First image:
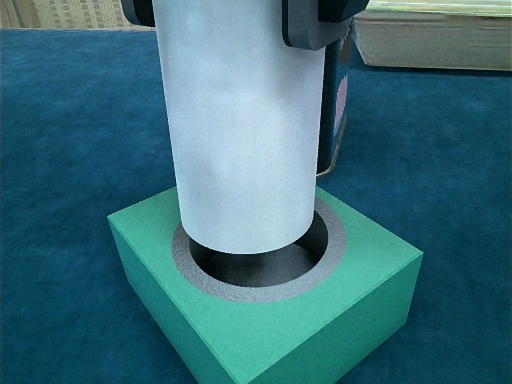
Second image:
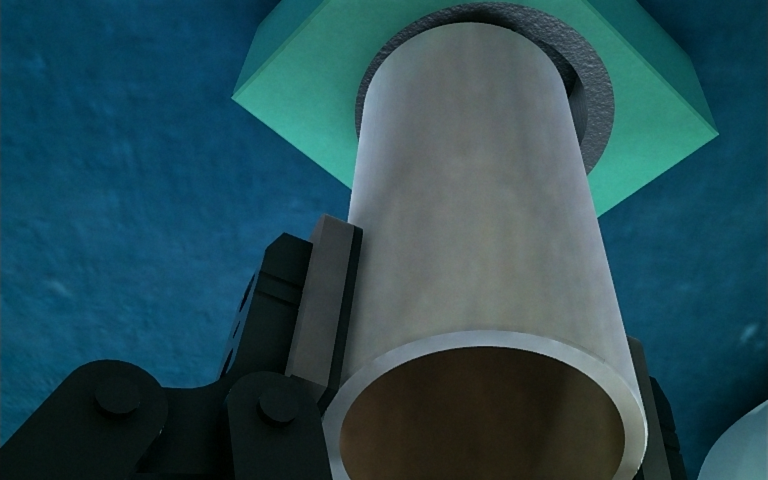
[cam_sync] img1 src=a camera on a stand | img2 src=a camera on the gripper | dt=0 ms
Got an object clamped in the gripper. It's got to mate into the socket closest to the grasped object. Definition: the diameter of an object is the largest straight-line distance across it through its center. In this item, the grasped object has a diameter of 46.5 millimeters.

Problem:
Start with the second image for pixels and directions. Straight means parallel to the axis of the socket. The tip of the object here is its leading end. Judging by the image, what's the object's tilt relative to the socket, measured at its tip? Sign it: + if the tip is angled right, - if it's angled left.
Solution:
-1.6°
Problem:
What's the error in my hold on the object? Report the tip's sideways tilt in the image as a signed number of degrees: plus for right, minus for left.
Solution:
-1.6°
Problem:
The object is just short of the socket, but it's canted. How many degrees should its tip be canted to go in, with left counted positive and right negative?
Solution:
-1.6°
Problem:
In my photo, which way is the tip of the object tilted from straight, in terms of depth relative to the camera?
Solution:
Away from the camera
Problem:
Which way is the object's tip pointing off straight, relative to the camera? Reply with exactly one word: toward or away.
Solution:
away
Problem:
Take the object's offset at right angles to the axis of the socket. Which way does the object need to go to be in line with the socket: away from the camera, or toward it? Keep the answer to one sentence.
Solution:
It needs to go away from the camera.
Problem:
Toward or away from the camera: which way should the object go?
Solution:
Away from the camera
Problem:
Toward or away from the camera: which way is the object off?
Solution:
Toward the camera
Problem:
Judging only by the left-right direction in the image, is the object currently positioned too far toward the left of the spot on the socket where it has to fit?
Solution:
Yes
